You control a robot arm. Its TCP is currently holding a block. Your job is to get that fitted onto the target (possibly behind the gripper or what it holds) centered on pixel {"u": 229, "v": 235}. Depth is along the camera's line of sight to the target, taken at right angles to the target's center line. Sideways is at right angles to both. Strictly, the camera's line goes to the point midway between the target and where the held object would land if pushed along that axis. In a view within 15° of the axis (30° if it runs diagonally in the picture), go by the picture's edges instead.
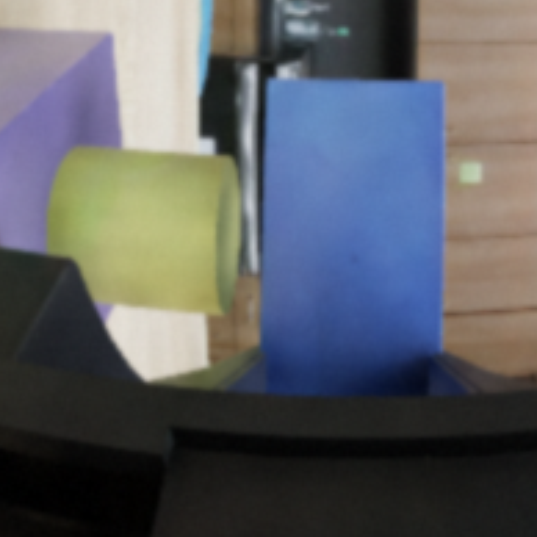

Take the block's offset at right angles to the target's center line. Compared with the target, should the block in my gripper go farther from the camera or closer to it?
It should go closer to the camera.

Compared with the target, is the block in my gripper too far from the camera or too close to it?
It's too far from the camera.
